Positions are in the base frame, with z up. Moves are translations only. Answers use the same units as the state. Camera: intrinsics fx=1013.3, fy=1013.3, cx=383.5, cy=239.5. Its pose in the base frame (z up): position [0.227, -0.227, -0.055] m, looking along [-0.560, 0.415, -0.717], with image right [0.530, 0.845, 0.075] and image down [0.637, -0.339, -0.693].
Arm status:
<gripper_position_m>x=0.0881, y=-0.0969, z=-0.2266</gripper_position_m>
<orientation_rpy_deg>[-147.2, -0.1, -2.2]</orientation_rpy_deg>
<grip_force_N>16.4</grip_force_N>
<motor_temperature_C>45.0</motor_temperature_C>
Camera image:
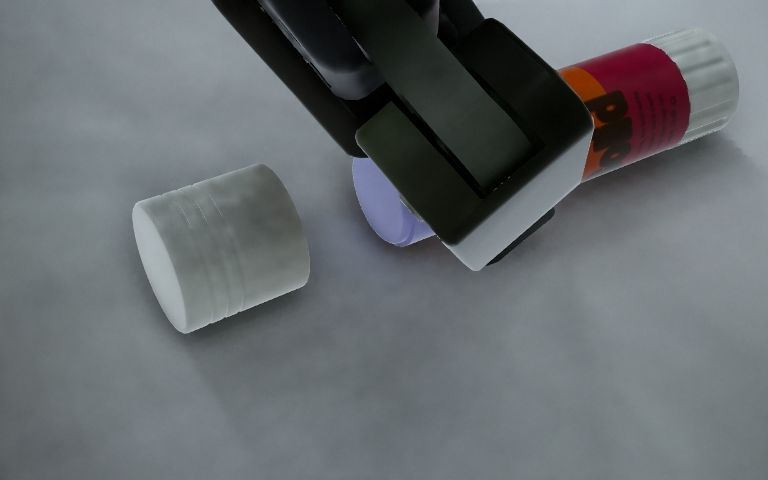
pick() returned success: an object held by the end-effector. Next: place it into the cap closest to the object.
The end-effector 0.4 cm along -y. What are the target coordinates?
x=0.0881, y=-0.1009, z=-0.2266
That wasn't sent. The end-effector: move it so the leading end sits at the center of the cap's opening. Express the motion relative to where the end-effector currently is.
x=-0.0002, y=-0.0256, z=0.0020
